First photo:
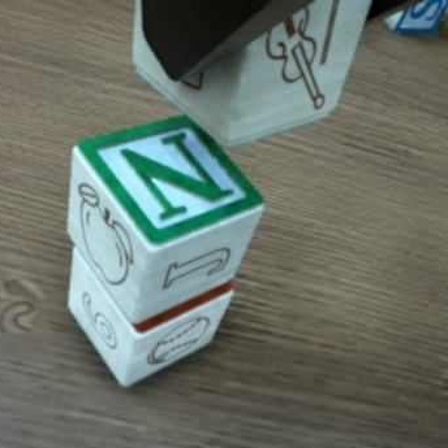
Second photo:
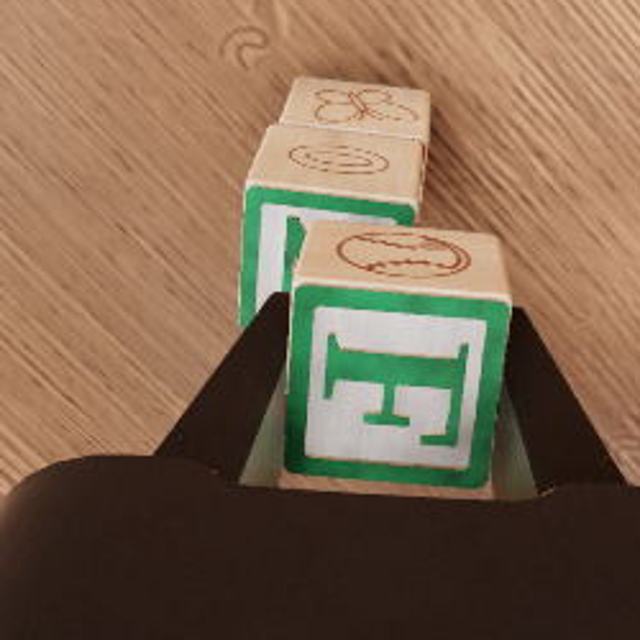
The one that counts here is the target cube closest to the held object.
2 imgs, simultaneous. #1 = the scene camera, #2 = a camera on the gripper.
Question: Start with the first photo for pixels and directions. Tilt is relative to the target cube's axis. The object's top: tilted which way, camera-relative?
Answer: Away from the camera.

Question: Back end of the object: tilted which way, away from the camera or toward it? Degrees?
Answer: Away from the camera, 7°

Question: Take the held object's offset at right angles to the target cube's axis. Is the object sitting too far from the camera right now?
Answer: Yes

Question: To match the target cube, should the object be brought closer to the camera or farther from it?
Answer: Closer

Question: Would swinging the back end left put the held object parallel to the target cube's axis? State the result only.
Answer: no

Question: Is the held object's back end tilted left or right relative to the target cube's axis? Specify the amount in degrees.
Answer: 6 degrees left

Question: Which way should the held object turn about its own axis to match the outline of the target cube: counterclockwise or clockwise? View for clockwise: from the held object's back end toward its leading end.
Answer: clockwise

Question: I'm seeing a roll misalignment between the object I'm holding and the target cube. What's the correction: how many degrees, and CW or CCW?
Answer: 2° CW
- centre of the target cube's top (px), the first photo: (173, 172)
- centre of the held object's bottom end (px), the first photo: (234, 93)
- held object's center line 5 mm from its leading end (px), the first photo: (239, 69)
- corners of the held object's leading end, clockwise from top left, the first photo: (131, 69), (241, 47), (332, 116), (225, 150)
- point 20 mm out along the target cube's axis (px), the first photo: (194, 93)
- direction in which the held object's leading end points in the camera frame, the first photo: [-0.23, 0.65, 0.73]
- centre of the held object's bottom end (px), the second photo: (396, 311)
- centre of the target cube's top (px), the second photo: (323, 270)
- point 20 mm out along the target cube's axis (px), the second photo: (310, 331)
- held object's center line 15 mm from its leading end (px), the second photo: (395, 348)
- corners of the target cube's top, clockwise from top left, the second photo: (245, 185), (416, 205), (397, 351), (237, 331)
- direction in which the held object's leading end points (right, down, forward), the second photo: [0.02, -0.27, 0.96]
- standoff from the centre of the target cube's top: 15.1 mm
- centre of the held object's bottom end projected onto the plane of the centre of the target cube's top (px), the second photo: (400, 267)
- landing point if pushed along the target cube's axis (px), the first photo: (216, 149)
